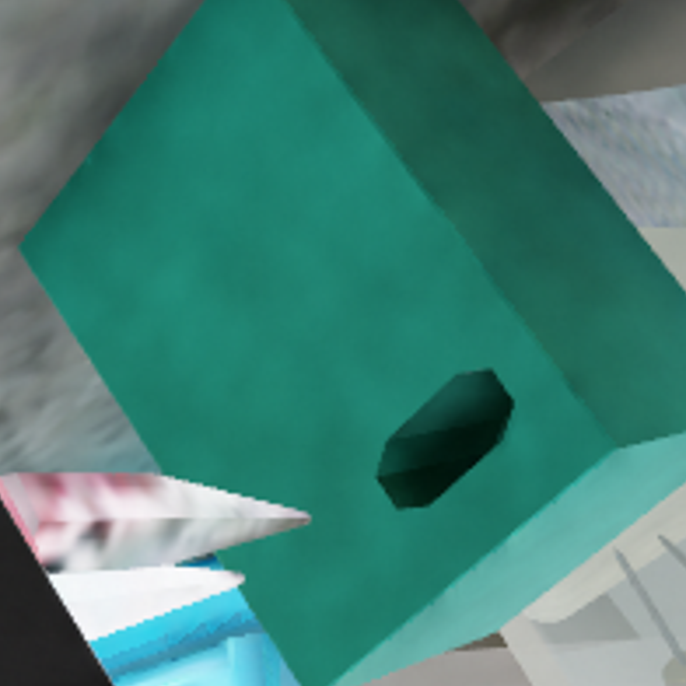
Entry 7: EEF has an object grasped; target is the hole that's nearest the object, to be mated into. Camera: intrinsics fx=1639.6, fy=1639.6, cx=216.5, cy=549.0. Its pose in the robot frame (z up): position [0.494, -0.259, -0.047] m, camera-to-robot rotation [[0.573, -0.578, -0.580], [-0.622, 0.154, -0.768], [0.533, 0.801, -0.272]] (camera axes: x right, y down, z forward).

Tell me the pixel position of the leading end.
x=273, y=548
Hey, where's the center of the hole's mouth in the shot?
x=442, y=440
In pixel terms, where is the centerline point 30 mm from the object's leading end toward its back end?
x=51, y=565
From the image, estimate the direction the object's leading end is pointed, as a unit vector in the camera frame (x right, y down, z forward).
[0.67, -0.05, 0.74]
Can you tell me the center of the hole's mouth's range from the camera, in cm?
20.5 cm
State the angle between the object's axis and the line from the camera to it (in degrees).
40°
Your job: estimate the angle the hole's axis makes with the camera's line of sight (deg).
31°
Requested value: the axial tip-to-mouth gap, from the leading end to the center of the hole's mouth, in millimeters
45.0 mm
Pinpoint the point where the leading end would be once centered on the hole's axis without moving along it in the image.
x=216, y=485
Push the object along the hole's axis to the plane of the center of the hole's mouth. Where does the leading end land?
x=494, y=492
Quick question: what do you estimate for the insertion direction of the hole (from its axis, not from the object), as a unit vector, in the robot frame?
[0.00, -1.00, 0.00]
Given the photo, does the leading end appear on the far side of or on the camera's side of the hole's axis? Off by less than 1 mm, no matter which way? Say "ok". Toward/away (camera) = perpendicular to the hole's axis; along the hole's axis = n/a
camera's side
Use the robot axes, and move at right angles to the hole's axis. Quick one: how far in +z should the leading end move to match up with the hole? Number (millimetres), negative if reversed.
-9.2
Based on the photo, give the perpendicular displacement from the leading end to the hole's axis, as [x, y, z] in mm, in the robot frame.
[-1.6, 0.0, -9.2]
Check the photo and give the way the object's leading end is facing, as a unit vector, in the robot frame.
[-0.01, -0.99, 0.12]
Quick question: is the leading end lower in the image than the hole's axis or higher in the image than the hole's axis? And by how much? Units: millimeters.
lower, 7.5 mm
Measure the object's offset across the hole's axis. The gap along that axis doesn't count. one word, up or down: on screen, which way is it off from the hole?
down
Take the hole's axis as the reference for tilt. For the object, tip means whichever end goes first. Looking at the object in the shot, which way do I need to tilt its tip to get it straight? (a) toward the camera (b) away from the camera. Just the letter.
b
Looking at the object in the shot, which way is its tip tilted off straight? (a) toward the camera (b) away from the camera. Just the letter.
a
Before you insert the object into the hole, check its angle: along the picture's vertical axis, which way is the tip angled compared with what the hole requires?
Down
